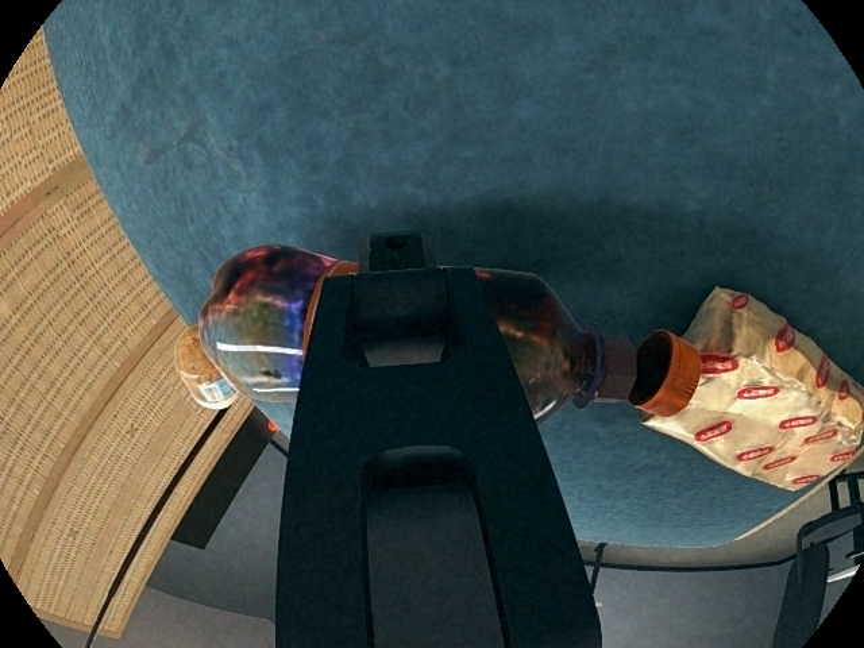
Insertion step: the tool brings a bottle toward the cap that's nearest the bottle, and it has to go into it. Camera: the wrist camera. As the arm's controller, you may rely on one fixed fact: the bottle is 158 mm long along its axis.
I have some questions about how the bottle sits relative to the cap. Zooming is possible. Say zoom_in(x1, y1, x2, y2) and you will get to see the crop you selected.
zoom_in(460, 230, 690, 460)
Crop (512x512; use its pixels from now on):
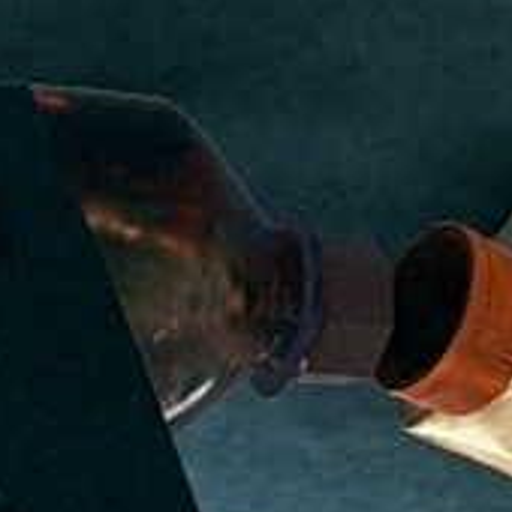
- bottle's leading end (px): (359, 312)
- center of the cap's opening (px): (418, 305)
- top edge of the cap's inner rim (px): (448, 231)
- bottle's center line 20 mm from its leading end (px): (253, 300)
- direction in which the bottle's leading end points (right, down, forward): [0.99, 0.13, -0.09]
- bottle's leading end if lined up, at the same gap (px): (380, 287)
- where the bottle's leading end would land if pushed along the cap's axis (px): (396, 329)
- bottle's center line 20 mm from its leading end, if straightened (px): (260, 269)
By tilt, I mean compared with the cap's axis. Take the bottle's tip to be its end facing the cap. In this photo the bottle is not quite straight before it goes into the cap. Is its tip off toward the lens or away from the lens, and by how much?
Away from the lens, 3°
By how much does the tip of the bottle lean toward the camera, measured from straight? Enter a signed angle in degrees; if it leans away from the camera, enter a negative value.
-3°
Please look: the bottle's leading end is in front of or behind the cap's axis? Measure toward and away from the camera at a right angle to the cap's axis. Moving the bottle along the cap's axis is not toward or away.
behind
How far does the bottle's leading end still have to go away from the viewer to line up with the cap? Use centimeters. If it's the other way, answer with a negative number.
-0.37
